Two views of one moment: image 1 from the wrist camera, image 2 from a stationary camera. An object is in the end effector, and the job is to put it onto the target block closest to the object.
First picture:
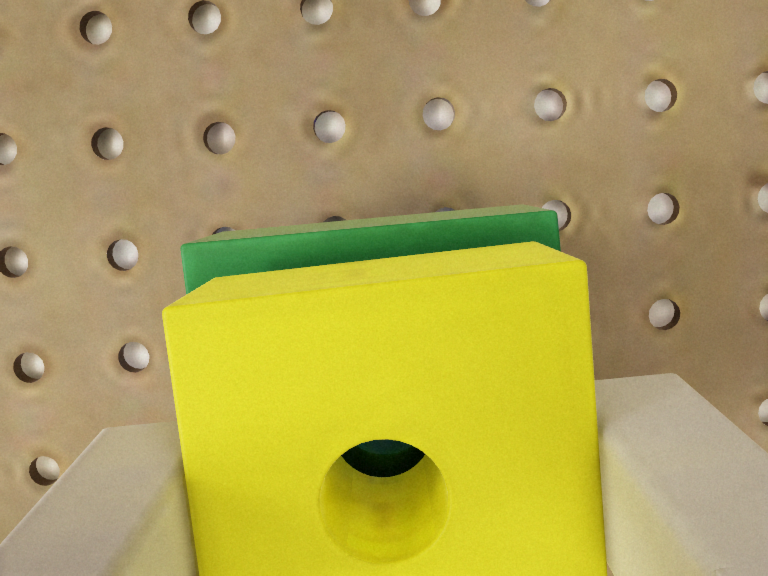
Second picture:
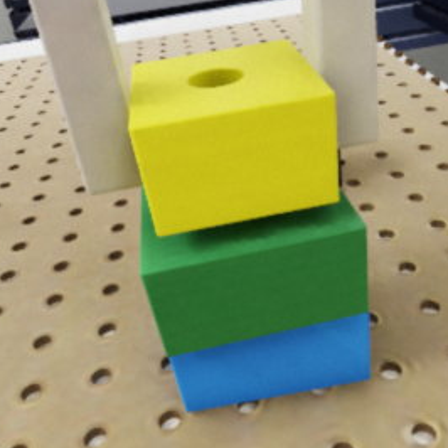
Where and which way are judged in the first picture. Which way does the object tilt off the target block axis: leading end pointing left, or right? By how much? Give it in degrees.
1° left
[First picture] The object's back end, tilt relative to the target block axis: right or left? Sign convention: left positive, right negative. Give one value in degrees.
-1
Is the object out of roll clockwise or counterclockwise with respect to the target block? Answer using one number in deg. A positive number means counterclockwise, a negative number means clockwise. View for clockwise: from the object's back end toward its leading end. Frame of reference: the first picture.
+1
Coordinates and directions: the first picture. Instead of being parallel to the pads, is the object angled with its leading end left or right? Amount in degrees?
0°
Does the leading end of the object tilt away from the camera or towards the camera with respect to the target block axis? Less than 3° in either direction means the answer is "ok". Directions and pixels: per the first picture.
ok
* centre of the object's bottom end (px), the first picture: [392, 428]
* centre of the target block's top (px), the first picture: [390, 416]
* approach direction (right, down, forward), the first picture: [0.00, -0.13, 0.99]
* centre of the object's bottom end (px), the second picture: [236, 174]
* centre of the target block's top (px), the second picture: [238, 193]
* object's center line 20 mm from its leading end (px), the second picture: [226, 111]
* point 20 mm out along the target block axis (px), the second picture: [228, 133]
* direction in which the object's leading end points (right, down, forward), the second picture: [0.10, 0.82, 0.56]
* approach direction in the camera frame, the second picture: [0.12, 0.82, 0.56]
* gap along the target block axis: 6.5 mm
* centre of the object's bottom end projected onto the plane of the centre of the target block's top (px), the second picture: [240, 193]
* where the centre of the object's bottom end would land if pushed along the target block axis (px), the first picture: [392, 416]
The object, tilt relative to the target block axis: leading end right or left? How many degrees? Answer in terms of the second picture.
1° left
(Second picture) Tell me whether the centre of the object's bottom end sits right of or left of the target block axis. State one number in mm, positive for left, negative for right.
-0.4
